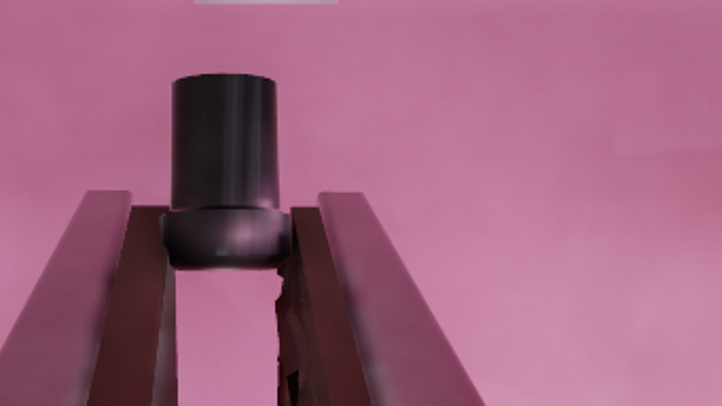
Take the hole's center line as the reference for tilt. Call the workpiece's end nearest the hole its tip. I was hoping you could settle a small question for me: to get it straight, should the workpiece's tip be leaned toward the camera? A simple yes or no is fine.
Yes
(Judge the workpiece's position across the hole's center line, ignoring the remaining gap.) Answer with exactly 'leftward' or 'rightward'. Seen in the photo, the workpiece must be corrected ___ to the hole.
rightward
